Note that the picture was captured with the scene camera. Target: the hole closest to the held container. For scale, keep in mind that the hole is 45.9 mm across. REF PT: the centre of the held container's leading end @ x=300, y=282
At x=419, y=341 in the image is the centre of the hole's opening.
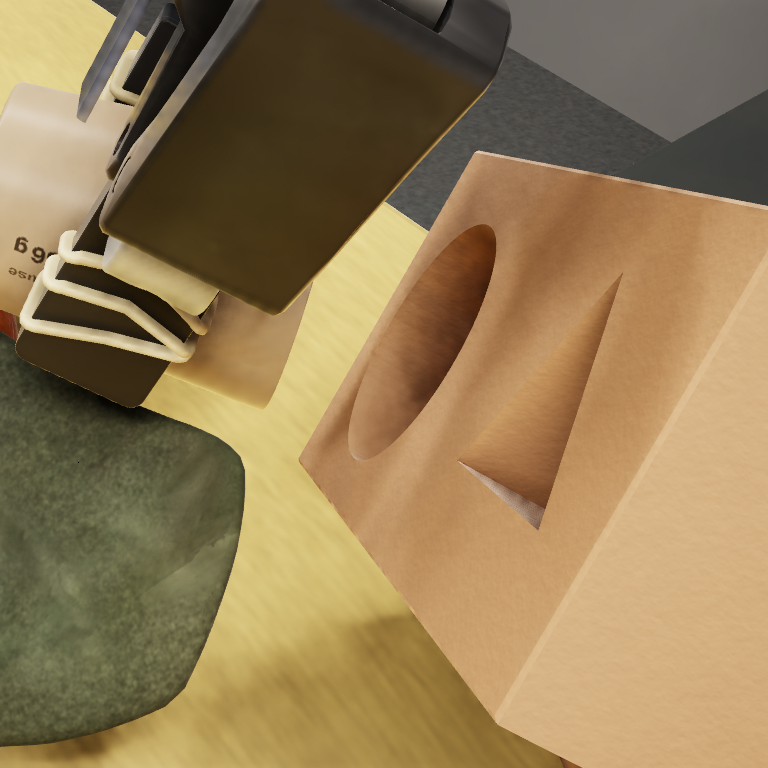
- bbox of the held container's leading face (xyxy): [261, 154, 341, 410]
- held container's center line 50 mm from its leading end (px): x=10, y=194
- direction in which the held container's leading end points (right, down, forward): [0.95, 0.28, 0.15]
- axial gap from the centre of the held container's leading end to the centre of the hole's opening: 23 mm
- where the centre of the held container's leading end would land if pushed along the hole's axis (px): x=413, y=346
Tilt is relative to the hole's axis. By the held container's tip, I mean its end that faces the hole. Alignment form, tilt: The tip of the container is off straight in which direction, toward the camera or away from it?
The tip is off straight by 7° toward the camera.
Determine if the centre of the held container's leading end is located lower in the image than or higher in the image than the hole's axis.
lower
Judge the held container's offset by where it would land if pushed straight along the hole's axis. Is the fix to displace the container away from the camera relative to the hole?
No
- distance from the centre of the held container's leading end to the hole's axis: 2 mm
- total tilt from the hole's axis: 14 deg
